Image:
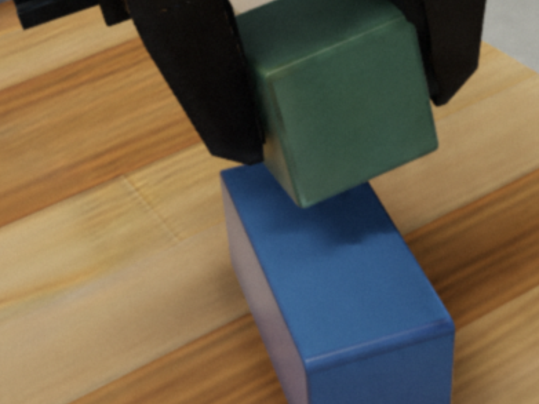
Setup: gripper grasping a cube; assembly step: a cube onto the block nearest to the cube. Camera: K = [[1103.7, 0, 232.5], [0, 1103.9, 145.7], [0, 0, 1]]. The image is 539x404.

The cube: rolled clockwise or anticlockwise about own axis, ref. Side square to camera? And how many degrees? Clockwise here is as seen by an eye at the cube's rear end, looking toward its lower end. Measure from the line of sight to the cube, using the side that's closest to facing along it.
Anticlockwise, 17.2°

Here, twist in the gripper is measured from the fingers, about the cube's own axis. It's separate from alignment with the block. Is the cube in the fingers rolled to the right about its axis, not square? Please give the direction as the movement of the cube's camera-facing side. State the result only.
Yes

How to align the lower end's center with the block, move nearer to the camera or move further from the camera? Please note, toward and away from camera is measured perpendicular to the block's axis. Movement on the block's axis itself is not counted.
Nearer

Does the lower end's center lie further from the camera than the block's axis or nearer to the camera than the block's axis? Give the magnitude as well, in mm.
Further, 12.9 mm

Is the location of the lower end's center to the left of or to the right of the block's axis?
Right

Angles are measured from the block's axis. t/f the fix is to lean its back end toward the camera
true

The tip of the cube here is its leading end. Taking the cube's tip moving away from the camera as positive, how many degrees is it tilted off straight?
-5.6°

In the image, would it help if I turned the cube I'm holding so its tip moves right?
No

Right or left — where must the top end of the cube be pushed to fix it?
It must be pushed to the right.

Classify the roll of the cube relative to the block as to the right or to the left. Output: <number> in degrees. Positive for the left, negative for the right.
-5.5

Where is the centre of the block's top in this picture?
(325, 237)

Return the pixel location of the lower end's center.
(341, 150)

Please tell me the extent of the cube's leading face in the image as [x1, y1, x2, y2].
[248, 94, 443, 213]

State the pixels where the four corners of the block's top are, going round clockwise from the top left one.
(217, 167), (342, 136), (457, 323), (304, 366)

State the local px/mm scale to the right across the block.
5.0

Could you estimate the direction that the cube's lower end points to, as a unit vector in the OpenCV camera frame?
[0.26, 0.82, 0.51]

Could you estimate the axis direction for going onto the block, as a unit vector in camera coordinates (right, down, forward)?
[0.10, 0.79, 0.61]

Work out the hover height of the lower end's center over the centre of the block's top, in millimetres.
11.9 mm

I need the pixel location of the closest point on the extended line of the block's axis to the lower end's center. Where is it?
(322, 192)

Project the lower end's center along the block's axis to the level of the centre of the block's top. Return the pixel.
(343, 195)
